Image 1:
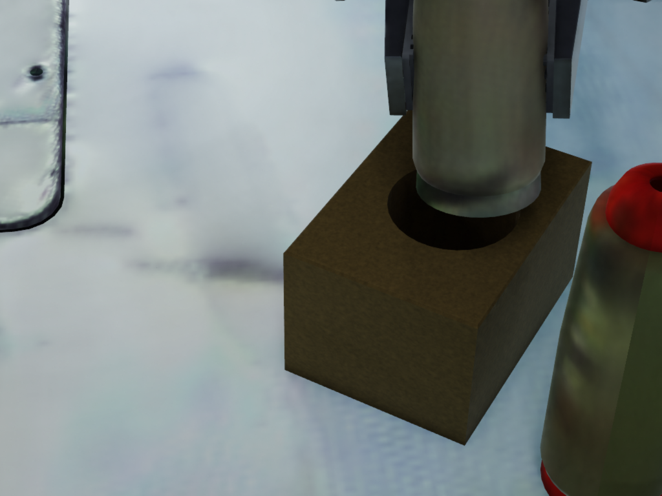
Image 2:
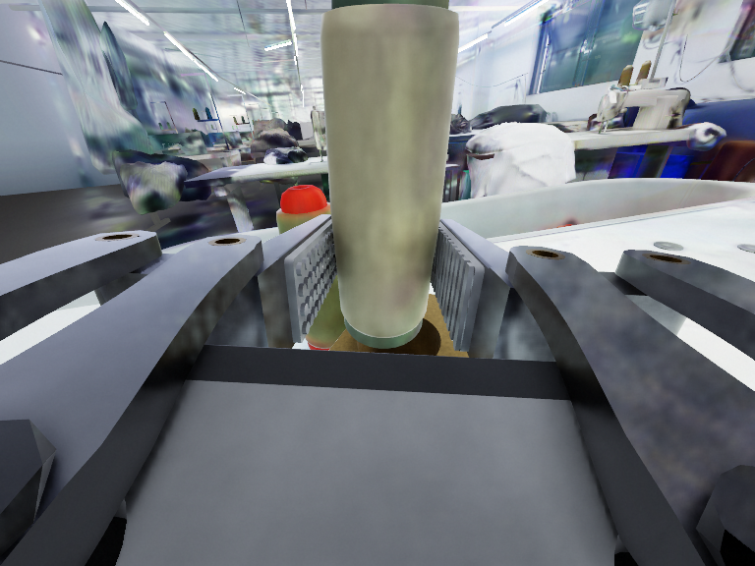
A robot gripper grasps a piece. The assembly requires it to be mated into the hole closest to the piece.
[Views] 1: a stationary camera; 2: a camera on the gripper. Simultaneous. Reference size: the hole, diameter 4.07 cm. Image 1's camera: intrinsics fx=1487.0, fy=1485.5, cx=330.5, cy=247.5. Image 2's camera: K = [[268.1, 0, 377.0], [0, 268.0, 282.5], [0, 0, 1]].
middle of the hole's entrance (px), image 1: (453, 205)
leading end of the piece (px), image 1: (478, 185)
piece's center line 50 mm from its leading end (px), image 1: (480, 31)
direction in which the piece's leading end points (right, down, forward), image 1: [0.04, 0.84, 0.53]
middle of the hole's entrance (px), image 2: (398, 338)
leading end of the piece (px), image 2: (383, 316)
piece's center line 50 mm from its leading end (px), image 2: (385, 221)
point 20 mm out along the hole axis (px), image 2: (397, 304)
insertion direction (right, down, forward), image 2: [0.07, 0.86, 0.51]
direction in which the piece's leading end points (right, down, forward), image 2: [0.00, 0.76, 0.65]
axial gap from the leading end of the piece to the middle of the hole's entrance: 11 mm
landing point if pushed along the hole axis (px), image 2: (384, 334)
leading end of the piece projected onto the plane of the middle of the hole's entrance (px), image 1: (475, 214)

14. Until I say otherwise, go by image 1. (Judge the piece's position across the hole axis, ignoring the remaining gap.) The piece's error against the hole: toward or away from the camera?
Toward

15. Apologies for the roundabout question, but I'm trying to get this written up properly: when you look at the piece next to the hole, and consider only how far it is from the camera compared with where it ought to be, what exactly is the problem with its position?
It's too close to the camera

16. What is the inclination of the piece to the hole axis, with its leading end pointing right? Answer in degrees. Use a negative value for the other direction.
4.3

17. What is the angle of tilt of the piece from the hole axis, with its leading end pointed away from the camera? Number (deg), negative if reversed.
-9.4

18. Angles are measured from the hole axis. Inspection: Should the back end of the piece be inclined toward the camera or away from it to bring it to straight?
The back end should be inclined 9.4° toward the camera.

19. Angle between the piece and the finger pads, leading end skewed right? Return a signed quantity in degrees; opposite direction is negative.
-0.8

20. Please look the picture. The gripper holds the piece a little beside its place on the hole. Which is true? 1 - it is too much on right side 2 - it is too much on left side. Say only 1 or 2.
1

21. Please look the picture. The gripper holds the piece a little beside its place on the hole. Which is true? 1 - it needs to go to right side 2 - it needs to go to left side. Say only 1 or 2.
2

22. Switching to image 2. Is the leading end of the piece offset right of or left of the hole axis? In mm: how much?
left, 7 mm
